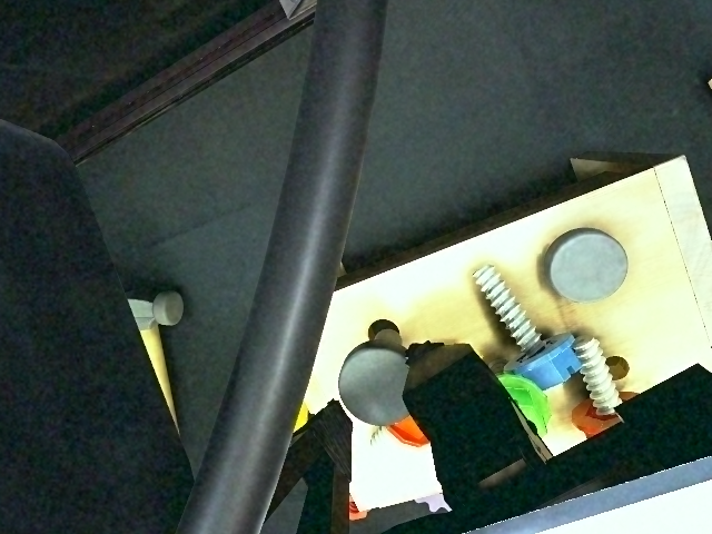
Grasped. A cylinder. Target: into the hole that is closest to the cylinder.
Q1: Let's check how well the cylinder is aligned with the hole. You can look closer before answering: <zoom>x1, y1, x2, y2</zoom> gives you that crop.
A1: <zoom>310, 310, 430, 430</zoom>
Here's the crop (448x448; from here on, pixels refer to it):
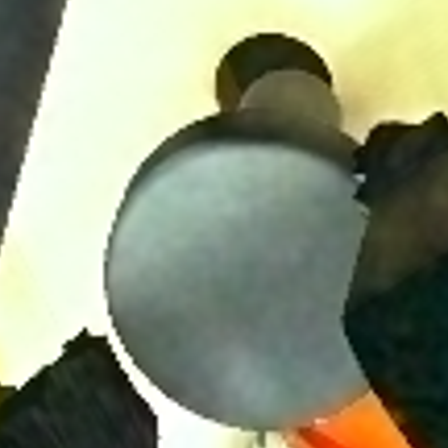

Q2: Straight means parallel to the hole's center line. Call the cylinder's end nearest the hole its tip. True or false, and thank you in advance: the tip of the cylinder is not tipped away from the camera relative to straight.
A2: False

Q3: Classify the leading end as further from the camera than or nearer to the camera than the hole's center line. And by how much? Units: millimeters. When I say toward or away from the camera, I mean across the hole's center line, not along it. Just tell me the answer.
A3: further, 2.0 mm

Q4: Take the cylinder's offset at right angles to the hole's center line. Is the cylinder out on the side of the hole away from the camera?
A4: Yes

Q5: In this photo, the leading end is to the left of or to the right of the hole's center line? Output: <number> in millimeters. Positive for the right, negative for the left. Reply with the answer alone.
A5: 3.3

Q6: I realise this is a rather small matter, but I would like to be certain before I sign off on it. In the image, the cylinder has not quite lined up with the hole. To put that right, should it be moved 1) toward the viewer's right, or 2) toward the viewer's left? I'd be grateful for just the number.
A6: 2

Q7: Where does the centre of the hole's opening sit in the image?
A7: (273, 89)

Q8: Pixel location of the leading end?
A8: (290, 118)

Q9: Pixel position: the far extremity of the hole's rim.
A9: (259, 142)

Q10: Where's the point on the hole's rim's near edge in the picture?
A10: (287, 35)

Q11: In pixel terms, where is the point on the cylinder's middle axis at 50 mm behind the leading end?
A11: (260, 270)

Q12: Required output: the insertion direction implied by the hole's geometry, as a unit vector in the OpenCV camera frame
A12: [0.17, -0.25, 0.95]

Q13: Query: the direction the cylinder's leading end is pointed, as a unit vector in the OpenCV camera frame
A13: [0.13, -0.16, 0.98]

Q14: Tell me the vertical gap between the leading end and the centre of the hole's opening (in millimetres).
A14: 3.4 mm

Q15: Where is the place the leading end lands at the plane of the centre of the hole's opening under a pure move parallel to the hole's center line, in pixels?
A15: (293, 108)

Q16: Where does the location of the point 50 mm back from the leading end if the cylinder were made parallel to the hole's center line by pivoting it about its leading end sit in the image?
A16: (243, 310)

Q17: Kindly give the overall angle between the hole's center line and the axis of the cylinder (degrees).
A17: 5.7 degrees

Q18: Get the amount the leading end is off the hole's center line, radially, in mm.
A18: 3.8 mm
